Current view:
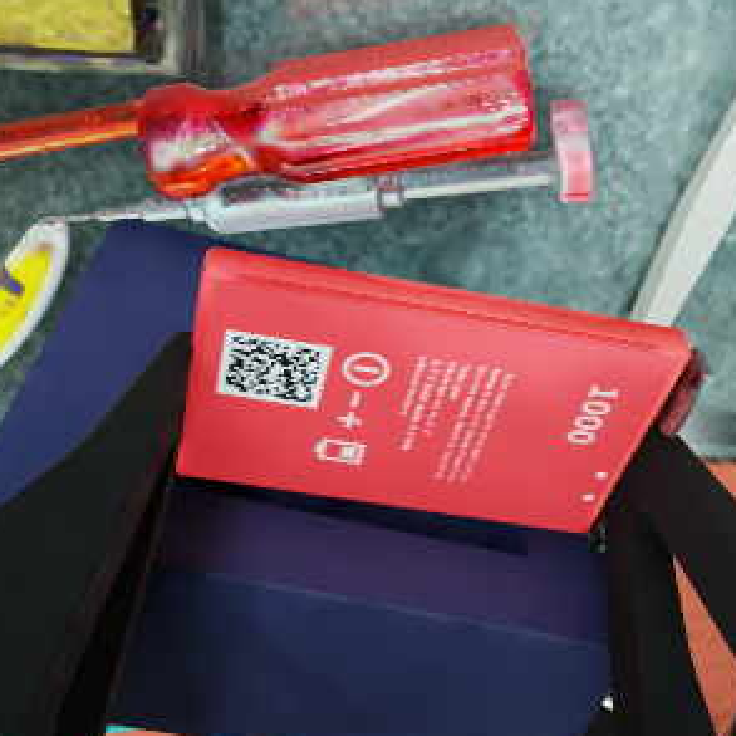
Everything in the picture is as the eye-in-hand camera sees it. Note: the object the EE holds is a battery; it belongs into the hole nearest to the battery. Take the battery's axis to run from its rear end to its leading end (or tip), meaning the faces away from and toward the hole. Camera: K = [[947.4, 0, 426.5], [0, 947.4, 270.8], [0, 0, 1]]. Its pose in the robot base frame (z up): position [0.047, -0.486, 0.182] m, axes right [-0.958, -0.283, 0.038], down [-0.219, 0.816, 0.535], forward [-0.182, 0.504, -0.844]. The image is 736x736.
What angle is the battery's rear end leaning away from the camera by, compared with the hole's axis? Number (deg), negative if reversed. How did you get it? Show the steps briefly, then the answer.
Leading end at [395, 500]
30 mm back along its center line: [443, 368]
If it were straight, that would be at [451, 355]
The difference has a component of 14.1 px toward the camera
At about 4.05 px/mm, that's 14.1 / 4.05 = 3.5 mm
Its rear end leans asin(3.5 / 30) = 7° that way, so its leading end points away from the camera
=> -7

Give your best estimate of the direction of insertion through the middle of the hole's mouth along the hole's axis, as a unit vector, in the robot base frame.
[0.00, 1.00, 0.00]

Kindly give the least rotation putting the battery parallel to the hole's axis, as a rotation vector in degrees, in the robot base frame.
[6, 0, -3]

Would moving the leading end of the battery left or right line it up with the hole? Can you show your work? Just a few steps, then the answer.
Leading end at [395, 500], hole at [314, 489]
Gap along the axis ≈ 1.1 mm
Pushed straight in, it lands at [393, 504]
Its miss has a component of 79.6 px right
Scale that way ≈ 6.27 px/mm
Offset = 79.6 / 6.27 = 12.7 mm
=> Left

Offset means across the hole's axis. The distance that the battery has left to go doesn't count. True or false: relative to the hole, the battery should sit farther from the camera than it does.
False

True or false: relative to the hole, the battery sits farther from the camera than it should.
True
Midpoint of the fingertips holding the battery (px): [415, 399]
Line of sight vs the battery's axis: 40°
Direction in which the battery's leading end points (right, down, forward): [-0.24, 0.76, 0.60]
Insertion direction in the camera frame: [-0.28, 0.82, 0.50]
